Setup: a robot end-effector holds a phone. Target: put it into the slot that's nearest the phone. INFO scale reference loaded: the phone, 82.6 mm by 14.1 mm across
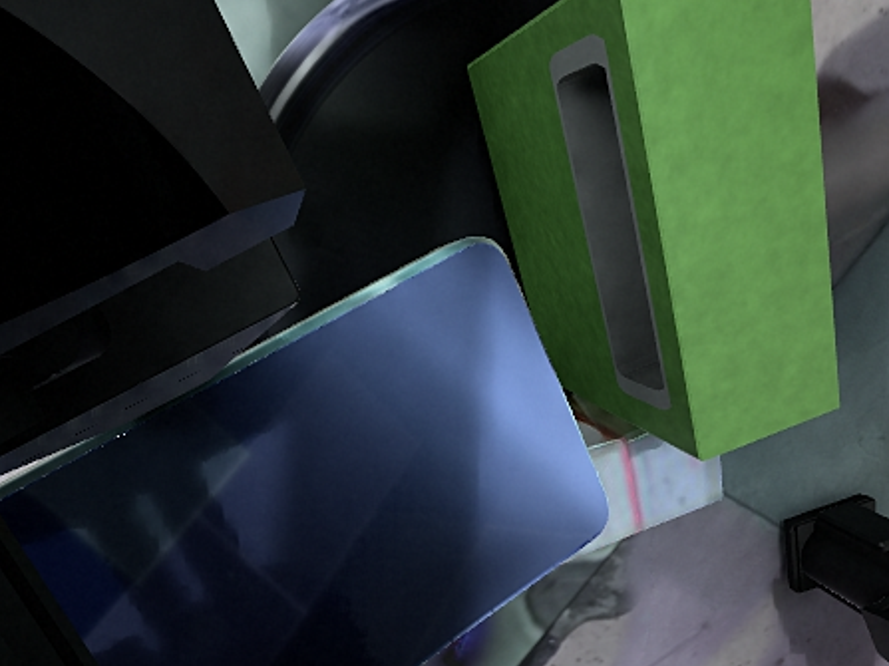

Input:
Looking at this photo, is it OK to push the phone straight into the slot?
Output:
Not yet. Tilt the phone's rear end 8° toward the top of the picture and 13° to the far side, pivoting on its leading end. Twist it 8° clockwise, as seen from its rear end. Shift the phone 26.5 mm toward the top of the picture and 8.6 mm to the far side. Then slide it straight in.
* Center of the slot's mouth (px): x=611, y=241
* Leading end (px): x=543, y=379
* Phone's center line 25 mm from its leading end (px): x=465, y=428
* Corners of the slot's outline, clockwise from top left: x=555, y=80, x=603, y=58, x=665, y=394, x=618, y=374
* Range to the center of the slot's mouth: 16.9 cm
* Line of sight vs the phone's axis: 57°
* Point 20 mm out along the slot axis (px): x=542, y=270
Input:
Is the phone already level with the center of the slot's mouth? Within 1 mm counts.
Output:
No
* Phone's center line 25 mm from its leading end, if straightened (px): x=451, y=416
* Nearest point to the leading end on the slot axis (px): x=490, y=291
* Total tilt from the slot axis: 15°
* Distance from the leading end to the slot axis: 27.8 mm
